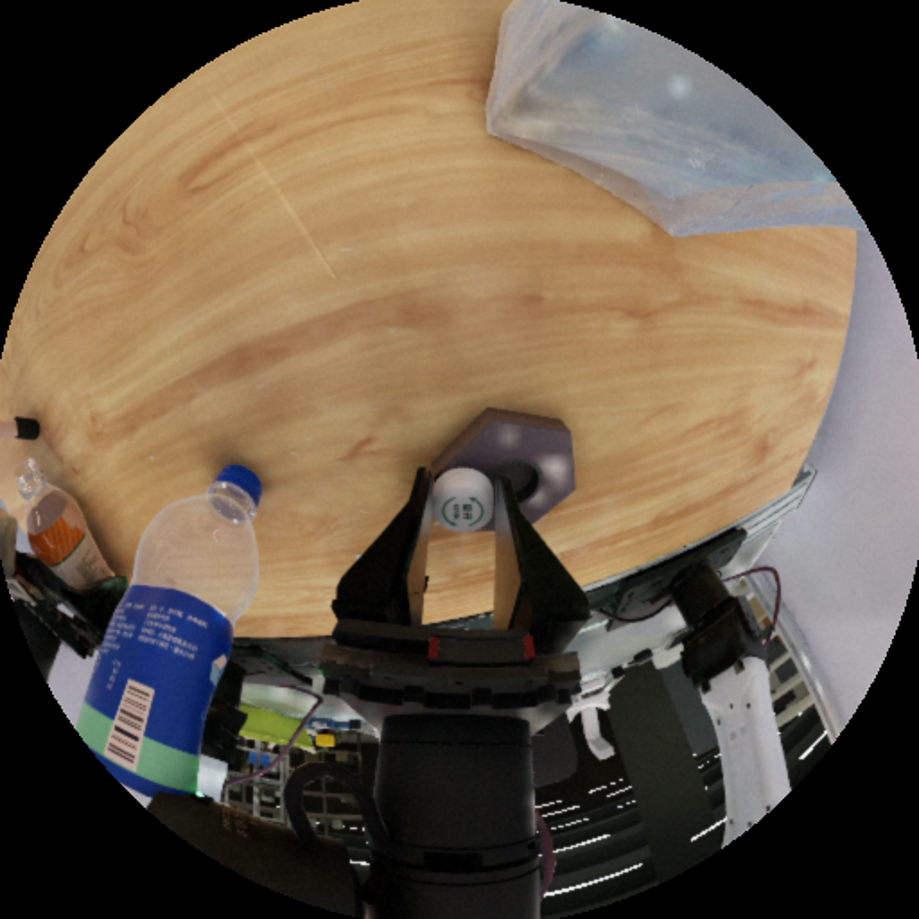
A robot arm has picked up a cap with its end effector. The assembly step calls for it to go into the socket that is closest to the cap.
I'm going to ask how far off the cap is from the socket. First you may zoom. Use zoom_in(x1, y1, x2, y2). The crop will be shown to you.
zoom_in(330, 320, 620, 610)
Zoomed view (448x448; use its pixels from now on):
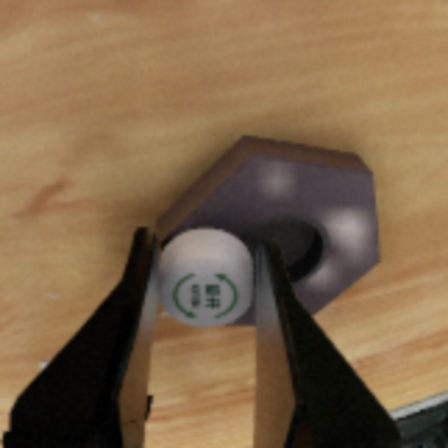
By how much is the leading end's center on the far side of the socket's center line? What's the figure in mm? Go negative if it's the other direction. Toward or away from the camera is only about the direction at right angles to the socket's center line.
-10.0
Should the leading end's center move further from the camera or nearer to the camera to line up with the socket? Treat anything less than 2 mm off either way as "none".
Further
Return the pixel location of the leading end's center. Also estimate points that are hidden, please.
(205, 266)
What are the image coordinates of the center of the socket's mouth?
(280, 255)
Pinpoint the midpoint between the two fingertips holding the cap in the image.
(205, 277)
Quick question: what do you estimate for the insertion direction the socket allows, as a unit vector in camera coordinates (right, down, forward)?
[-0.15, -0.58, 0.80]
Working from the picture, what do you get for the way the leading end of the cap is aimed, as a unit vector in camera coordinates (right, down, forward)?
[0.02, -0.54, 0.84]
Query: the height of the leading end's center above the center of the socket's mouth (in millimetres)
4.0
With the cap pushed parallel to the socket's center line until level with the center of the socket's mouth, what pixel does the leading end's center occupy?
(204, 258)
